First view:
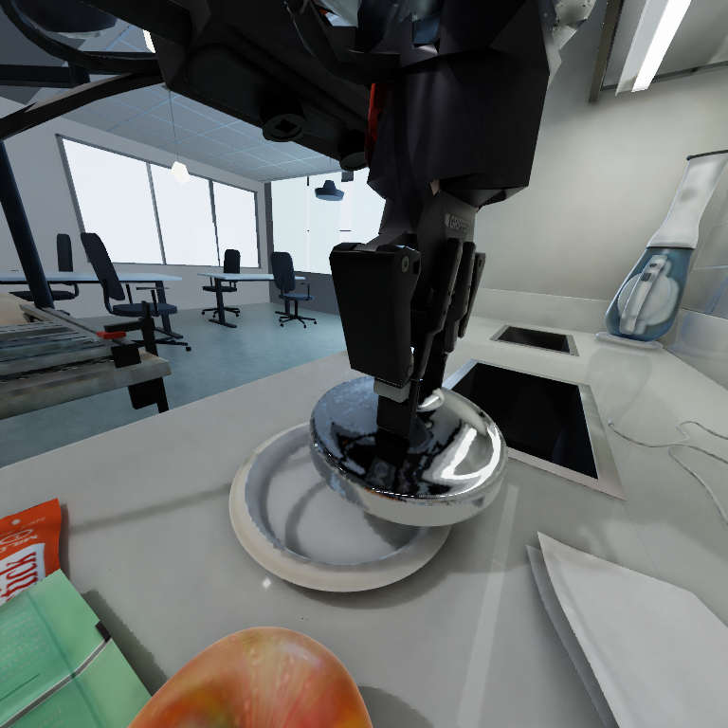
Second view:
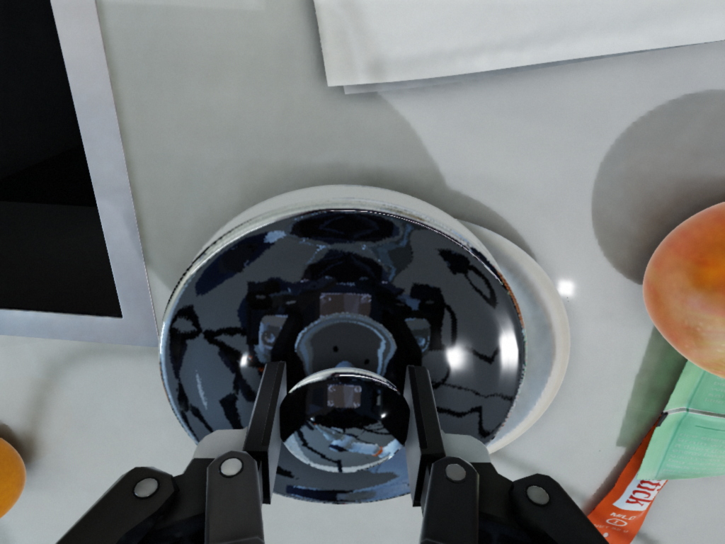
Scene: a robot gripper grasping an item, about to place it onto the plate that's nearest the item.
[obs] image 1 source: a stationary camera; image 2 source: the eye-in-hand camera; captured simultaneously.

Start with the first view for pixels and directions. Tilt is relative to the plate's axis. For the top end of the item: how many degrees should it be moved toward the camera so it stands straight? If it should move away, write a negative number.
-5°

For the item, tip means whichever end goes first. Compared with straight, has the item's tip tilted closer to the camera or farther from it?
Farther from the camera.

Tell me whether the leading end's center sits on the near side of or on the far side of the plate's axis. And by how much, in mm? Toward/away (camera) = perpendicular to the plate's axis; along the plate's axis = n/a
Far side, 8 mm

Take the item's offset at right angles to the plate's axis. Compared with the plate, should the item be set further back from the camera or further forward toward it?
Further forward

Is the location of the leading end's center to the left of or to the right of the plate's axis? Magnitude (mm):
Right, 37 mm

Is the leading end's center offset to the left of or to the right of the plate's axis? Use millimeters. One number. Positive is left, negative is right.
-37
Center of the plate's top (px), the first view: (347, 470)
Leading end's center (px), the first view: (402, 439)
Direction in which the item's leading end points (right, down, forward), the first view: [-0.09, 0.90, 0.42]
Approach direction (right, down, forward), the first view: [-0.07, 0.94, 0.34]
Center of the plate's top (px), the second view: (399, 367)
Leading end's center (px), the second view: (345, 350)
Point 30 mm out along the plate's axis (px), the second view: (401, 417)
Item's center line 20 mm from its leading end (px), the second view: (344, 383)
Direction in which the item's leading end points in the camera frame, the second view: [-0.03, -0.42, 0.91]
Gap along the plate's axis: 26 mm
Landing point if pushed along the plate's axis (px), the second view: (349, 312)
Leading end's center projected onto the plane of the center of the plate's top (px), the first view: (398, 469)
